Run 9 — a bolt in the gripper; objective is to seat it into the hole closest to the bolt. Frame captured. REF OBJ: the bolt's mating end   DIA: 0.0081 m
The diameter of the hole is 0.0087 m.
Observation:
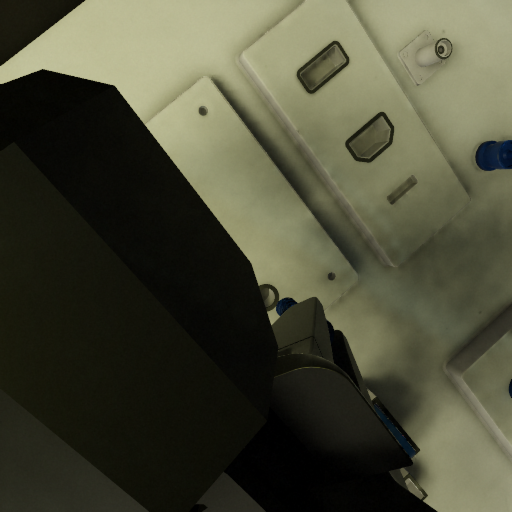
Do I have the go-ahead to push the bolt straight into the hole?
No. Swing the bolt's back end 3.8° left and 4.9° up in the image, pivoting on its leading end. Move the bolt 3.8 mm down in the image. Then push it straight in.
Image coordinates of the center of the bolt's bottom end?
[285, 306]
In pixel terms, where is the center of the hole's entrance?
[265, 298]
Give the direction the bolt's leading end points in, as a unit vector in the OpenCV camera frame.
[-0.30, -0.24, 0.92]
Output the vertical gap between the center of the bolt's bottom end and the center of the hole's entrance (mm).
28.5
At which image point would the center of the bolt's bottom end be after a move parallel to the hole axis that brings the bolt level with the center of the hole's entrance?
[266, 289]
